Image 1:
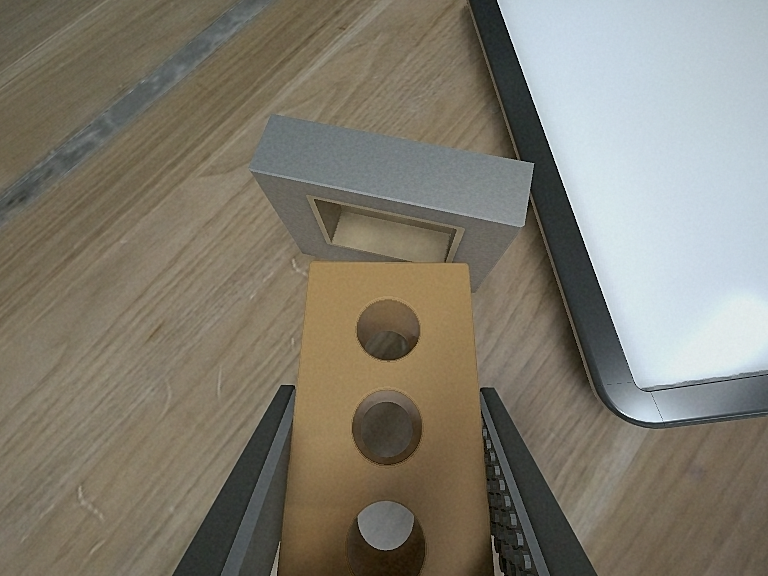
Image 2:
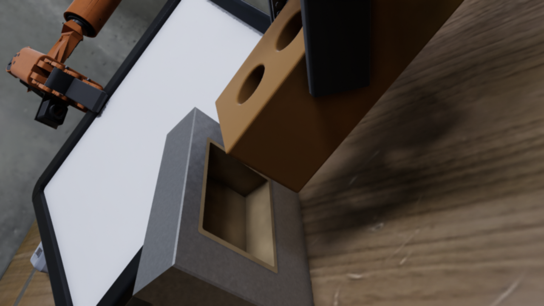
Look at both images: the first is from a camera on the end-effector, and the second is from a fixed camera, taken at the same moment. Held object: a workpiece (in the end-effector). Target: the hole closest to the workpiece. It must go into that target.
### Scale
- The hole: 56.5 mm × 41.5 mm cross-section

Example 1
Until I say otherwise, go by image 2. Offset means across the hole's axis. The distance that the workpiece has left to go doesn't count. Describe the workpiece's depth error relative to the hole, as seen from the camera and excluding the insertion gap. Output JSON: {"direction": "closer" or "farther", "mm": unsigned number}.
{"direction": "closer", "mm": 1.1}

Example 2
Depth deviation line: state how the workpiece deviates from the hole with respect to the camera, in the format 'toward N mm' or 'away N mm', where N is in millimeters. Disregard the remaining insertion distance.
toward 1.1 mm

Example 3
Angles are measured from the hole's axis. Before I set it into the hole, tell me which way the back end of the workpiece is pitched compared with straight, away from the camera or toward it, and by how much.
Away from the camera by 9°

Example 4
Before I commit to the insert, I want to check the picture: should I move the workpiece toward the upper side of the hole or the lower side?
Move it toward the lower side in the picture.

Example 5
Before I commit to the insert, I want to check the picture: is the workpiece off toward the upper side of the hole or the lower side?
It's off toward the upper side in the picture.

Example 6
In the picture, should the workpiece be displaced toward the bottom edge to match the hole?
Yes

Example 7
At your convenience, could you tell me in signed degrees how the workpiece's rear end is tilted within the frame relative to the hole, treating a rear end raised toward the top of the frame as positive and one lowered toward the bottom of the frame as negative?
+12°
